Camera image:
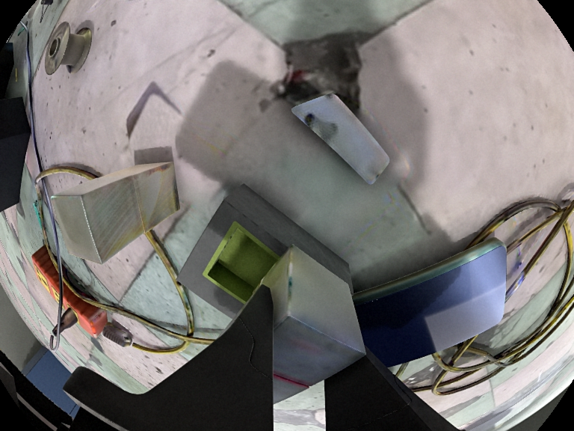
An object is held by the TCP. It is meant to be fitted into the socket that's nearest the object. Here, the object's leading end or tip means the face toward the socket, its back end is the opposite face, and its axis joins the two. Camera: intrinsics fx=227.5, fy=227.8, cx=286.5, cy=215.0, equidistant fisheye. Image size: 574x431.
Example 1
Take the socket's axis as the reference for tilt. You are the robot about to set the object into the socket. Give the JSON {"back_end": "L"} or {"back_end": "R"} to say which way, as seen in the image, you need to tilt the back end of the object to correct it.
{"back_end": "L"}
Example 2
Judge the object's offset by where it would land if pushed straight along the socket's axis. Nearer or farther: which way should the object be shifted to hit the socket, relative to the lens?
Farther
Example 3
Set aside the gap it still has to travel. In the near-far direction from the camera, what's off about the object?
It's too near the camera.
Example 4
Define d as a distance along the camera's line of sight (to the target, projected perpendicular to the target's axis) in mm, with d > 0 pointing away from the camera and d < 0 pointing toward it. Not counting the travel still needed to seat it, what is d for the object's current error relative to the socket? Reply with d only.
-8.2
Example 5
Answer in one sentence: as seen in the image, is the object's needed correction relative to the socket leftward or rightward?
Its needed correction is leftward.
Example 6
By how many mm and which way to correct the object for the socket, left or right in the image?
26.5 mm left
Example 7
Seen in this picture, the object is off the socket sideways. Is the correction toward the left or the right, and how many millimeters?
Toward the left, 26.5 mm
